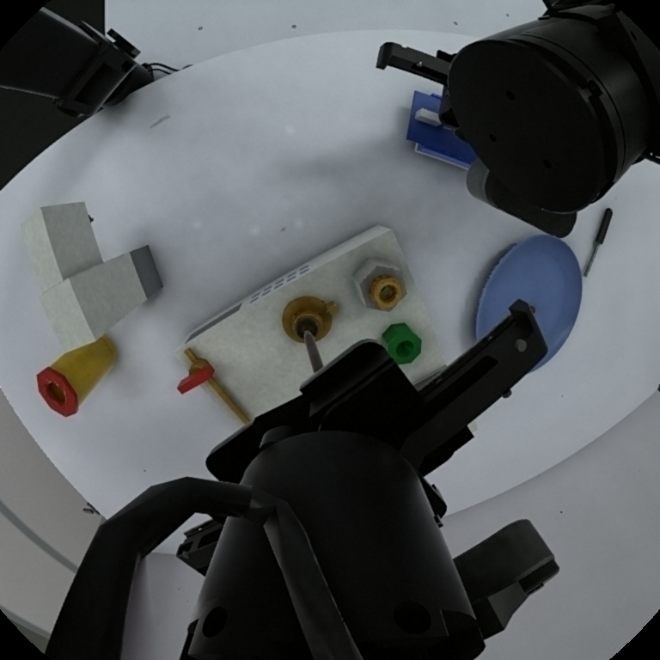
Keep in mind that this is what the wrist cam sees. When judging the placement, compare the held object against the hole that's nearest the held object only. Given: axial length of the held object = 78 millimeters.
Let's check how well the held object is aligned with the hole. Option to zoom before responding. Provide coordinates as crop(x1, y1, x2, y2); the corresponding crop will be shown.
crop(250, 280, 350, 380)
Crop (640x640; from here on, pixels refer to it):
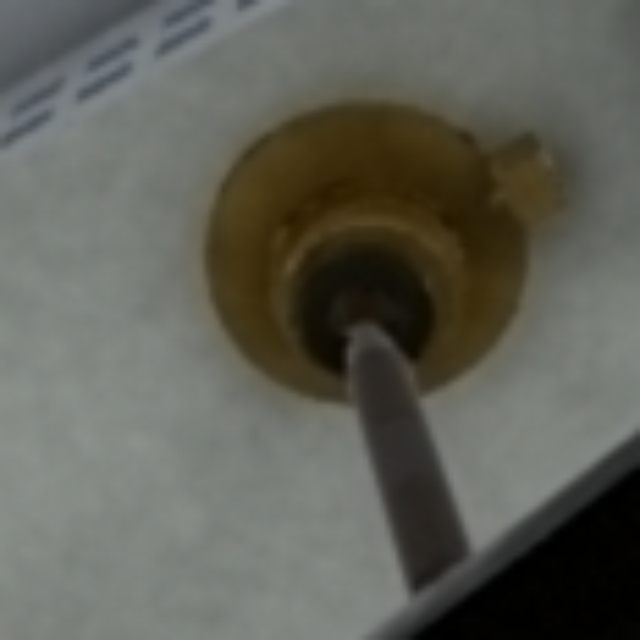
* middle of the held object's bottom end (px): (365, 334)
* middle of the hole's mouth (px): (364, 322)
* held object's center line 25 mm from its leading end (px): (396, 432)
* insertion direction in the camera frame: [-0.10, -0.41, 0.91]
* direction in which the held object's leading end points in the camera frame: [-0.21, -0.44, 0.88]
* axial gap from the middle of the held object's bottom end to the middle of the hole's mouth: 2.4 mm
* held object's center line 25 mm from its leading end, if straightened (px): (372, 427)
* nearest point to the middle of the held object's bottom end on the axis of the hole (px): (364, 330)
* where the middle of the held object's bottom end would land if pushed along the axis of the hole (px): (364, 326)
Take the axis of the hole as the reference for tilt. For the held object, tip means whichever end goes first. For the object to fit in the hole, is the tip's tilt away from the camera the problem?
No
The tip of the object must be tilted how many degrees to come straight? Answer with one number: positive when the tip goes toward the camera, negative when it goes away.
-2°
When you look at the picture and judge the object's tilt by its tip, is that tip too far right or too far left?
The tip is too far left.
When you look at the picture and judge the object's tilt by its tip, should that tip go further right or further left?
The tip should go further right.
